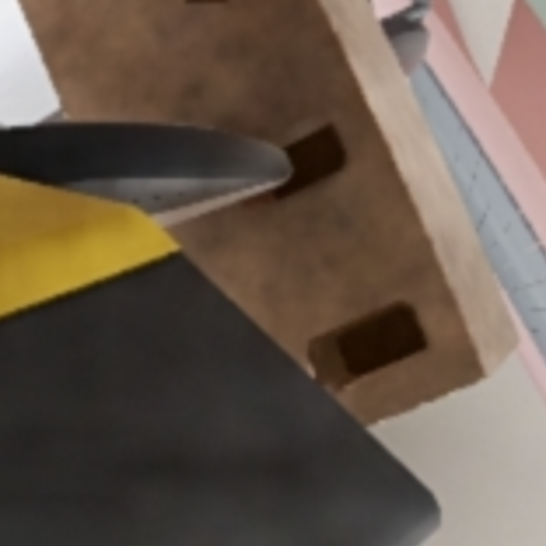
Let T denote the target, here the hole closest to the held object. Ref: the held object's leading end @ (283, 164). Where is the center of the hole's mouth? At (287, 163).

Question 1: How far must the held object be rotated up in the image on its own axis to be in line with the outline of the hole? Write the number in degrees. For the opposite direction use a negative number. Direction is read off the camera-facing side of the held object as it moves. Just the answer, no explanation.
-6

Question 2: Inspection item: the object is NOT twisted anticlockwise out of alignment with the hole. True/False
False

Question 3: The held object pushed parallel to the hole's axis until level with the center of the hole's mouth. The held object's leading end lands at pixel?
(287, 164)

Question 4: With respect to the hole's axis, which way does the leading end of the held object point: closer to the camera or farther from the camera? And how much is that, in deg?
Closer, 20°

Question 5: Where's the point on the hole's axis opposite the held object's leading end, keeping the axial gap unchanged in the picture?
(282, 163)

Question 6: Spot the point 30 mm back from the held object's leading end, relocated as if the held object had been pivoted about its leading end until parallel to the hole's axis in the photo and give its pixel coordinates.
(206, 167)

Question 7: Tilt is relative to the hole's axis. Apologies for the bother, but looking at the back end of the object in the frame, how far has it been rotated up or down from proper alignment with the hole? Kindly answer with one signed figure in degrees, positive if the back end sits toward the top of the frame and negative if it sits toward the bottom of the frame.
-4°

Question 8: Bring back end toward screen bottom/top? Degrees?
Toward screen top, 4°

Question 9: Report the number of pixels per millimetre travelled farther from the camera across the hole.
6.0

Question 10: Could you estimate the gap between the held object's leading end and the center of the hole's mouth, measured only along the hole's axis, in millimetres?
2.3 mm
